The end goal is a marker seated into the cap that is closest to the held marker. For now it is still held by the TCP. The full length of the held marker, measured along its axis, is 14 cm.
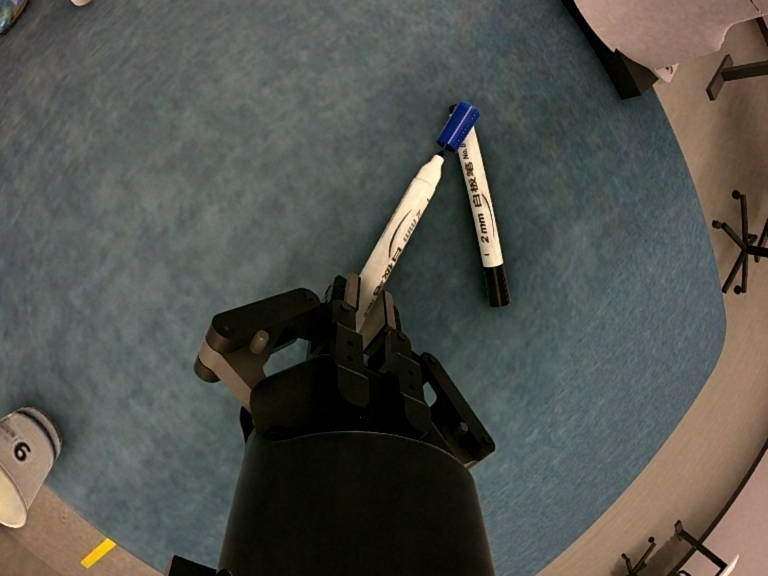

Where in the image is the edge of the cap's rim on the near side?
[447, 144]
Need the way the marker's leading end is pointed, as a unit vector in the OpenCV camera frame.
[0.48, -0.88, 0.06]
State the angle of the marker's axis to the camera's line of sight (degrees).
64°
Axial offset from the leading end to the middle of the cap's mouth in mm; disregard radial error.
4 mm
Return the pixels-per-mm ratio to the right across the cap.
1.6
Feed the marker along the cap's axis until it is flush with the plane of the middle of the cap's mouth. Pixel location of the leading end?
[446, 145]
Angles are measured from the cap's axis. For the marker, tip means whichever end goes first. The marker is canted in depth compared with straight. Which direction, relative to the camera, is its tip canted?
Away from the camera
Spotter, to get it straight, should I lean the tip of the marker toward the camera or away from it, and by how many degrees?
Toward the camera, 12°
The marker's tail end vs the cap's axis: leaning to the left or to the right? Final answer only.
right
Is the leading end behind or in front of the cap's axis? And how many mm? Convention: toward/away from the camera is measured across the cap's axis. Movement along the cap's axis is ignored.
Hard to tell from this view: somewhere between 6 mm in front and 5 mm behind. I'd look again from closer, or from another side.
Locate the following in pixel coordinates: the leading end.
[443, 150]
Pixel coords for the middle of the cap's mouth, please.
[446, 146]
